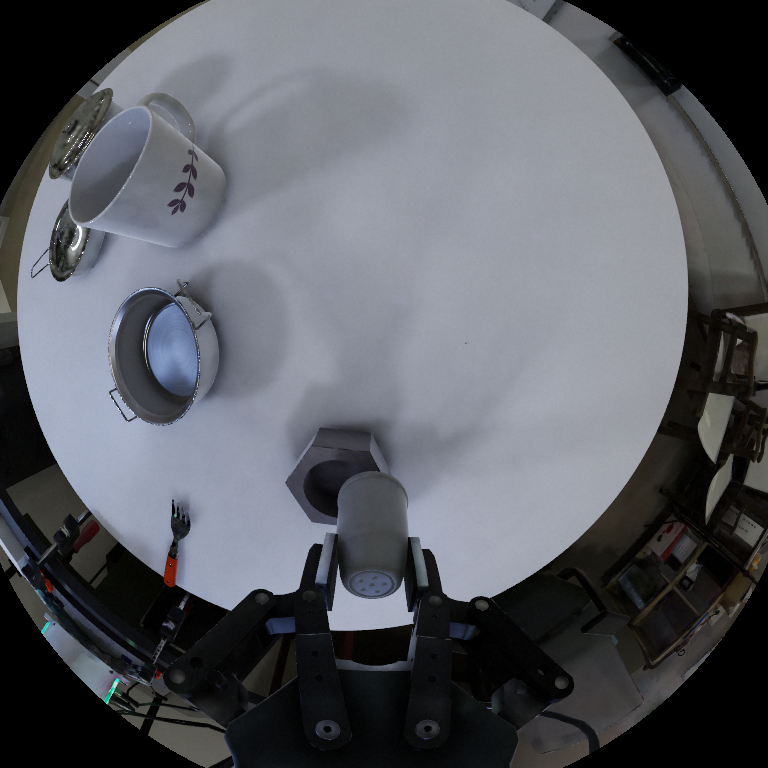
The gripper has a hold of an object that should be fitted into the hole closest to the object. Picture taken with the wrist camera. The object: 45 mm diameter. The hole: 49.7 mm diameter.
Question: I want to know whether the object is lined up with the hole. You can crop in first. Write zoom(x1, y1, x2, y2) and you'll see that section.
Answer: zoom(280, 400, 490, 610)
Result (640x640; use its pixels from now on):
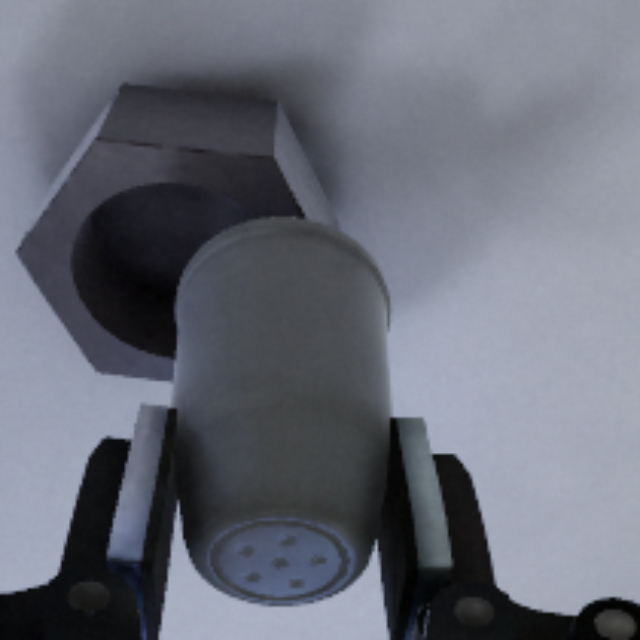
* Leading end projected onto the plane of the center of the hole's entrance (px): (284, 269)
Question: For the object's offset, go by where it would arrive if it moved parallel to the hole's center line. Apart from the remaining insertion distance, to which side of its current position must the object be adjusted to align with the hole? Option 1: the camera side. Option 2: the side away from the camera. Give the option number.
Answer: 2
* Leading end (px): (283, 305)
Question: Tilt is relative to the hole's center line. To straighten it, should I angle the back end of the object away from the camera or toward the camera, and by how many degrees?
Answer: Away from the camera, 2 degrees
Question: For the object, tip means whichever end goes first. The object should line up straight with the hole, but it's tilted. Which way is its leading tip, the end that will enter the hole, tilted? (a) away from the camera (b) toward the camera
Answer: a
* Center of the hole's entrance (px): (176, 277)
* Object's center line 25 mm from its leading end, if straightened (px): (281, 380)
